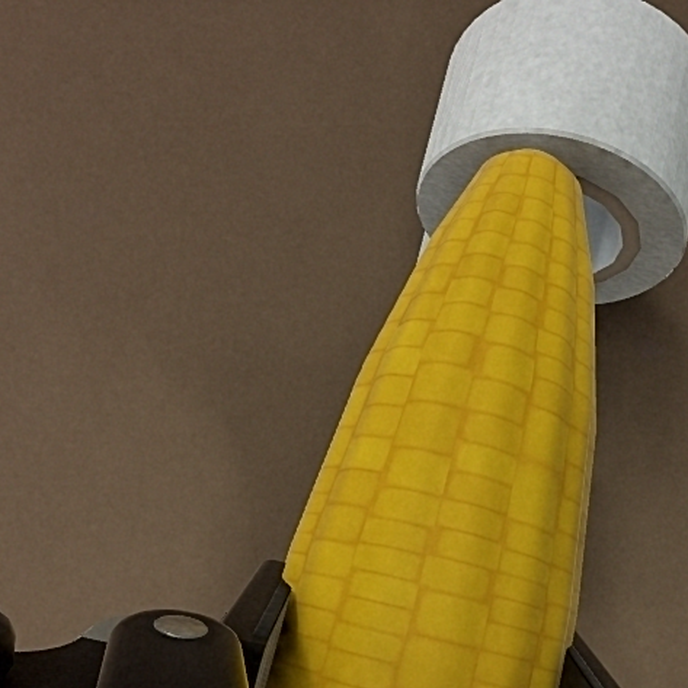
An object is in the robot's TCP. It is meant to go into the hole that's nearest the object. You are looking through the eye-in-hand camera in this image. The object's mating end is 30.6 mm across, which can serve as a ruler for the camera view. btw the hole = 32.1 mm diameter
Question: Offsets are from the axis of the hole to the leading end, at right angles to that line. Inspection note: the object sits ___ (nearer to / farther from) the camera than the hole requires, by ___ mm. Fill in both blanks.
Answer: Nearer to, 22.8 mm
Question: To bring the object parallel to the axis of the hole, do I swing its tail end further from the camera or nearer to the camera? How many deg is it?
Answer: further, 1.5°
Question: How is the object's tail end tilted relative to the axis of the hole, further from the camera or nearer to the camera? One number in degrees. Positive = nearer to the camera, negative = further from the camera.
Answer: 1.5
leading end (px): (533, 172)
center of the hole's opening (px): (546, 235)
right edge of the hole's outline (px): (620, 252)
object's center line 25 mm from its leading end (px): (502, 301)
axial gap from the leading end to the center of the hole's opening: 3.6 mm
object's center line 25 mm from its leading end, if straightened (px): (501, 303)
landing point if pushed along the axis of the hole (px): (538, 153)
